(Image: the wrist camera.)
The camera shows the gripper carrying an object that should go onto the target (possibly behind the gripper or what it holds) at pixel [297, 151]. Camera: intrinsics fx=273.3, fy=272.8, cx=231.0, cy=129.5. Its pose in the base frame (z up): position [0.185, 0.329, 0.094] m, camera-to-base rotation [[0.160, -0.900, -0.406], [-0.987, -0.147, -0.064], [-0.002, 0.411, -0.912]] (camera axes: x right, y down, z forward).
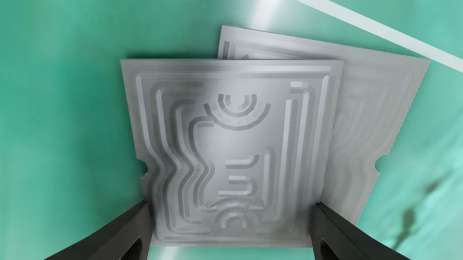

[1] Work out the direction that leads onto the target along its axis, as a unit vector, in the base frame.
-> [0.00, 0.00, -1.00]
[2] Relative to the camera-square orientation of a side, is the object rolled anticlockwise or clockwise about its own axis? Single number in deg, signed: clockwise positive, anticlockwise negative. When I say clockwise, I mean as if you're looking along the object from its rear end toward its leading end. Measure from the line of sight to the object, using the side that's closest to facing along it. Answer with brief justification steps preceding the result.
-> Across its leading end, its midline runs from [139, 165] to [324, 166]
Square to the camera, that would run from [139, 163] to [323, 168]
So it's rolled about 1° anticlockwise
Answer: -1
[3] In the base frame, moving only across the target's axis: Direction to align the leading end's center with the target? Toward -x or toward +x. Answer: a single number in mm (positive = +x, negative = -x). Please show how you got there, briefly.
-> Move to the right ≈ 25.3 mm, along [0.38, -0.92, 0.00]
Move further from the camera ≈ 0.7 mm, along [-0.92, -0.38, 0.00]
x: 25.3 × 0.38 + 0.7 × -0.92 = 9.0 mm
Answer: 9.0
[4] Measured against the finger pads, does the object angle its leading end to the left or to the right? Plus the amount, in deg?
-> Hard to tell from this view: probably between 29° left and 13° right. I'd look again from closer, or from another side.
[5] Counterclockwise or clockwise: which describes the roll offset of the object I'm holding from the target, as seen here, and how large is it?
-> Counterclockwise, 9°.
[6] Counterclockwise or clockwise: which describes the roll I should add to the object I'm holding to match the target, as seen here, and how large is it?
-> Clockwise, 9°.
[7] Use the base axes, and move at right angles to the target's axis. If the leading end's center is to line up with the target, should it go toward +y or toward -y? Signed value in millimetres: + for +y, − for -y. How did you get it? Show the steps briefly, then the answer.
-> Move to the right ≈ 25.3 mm, along [0.38, -0.92, 0.00]
Move further from the camera ≈ 0.7 mm, along [-0.92, -0.38, 0.00]
y: 25.3 × -0.92 + 0.7 × -0.38 = -23.5 mm
Answer: -23.5
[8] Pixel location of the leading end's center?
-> [231, 166]
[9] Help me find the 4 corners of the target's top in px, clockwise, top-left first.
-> [220, 22], [433, 59], [350, 240], [193, 220]
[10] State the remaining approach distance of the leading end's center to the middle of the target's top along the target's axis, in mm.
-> 2.7 mm
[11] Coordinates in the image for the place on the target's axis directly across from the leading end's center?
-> [298, 154]
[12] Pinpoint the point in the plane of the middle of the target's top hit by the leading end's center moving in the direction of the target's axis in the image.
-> [231, 162]
